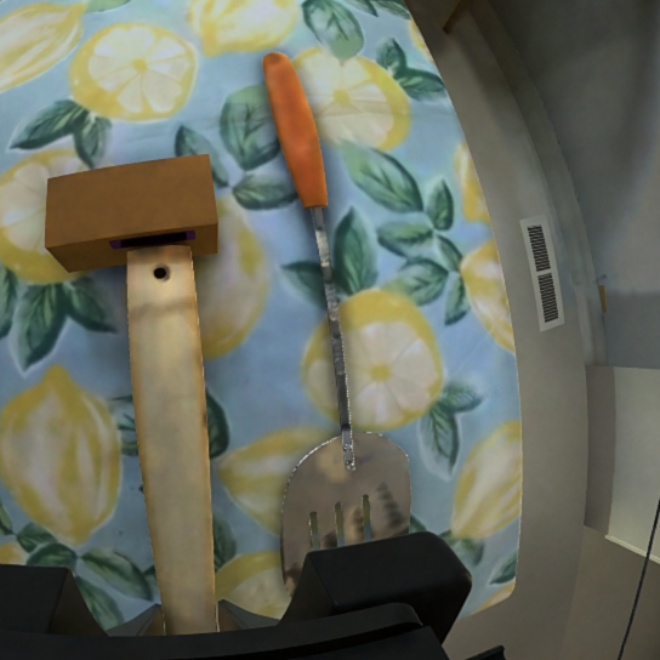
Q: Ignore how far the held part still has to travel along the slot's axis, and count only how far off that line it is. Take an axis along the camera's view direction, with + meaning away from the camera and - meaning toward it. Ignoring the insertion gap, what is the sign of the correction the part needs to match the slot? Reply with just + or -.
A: -
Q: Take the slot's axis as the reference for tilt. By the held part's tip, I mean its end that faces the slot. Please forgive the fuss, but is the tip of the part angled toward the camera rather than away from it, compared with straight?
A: No
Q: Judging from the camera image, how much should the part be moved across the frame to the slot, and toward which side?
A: 1.7 mm toward the left
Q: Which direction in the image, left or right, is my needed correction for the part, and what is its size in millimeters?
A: Left, 1.7 mm
